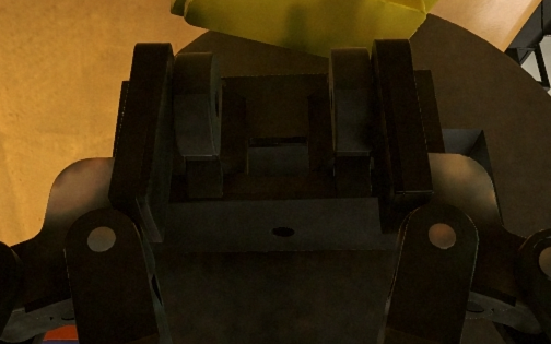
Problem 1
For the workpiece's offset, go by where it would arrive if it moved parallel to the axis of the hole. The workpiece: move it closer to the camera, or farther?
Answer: Farther
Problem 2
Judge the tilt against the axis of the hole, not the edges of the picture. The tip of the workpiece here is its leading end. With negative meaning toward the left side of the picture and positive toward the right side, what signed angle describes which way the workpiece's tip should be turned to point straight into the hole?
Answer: -6°
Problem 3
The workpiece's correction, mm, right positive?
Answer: 20 mm
